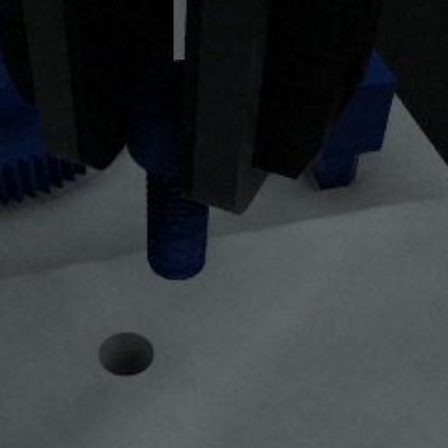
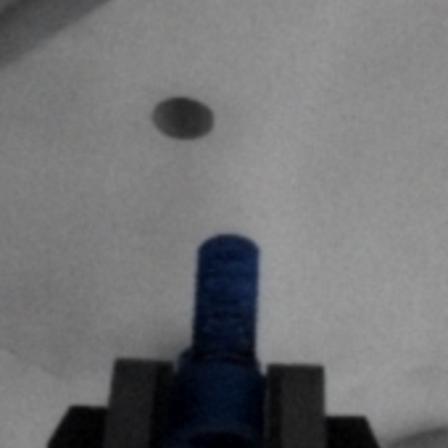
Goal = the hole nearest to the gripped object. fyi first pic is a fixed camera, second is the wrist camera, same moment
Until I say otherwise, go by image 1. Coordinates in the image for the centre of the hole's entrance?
[125, 353]
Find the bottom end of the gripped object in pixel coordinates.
[176, 259]
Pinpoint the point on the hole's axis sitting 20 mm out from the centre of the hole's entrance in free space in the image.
[121, 269]
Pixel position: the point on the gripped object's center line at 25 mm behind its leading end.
[176, 116]
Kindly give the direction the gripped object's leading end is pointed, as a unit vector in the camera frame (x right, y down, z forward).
[0.12, 0.64, 0.75]
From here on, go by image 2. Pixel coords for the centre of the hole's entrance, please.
[182, 119]
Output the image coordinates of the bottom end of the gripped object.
[228, 250]
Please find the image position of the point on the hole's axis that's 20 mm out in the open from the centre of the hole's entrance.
[172, 231]
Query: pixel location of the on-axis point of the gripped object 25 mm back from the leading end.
[217, 417]
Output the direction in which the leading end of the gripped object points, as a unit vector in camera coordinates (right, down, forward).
[0.05, -0.87, 0.50]
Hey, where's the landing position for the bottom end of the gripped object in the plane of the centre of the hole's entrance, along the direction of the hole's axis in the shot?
[237, 113]
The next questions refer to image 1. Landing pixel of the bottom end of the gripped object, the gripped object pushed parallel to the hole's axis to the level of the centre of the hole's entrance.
[175, 362]
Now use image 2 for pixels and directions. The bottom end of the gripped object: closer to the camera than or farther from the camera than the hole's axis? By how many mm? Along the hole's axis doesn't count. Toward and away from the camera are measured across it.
closer, 2.4 mm
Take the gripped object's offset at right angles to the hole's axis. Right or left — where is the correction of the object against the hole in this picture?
Left
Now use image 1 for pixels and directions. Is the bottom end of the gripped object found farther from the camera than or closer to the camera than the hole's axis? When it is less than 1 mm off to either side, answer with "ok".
closer
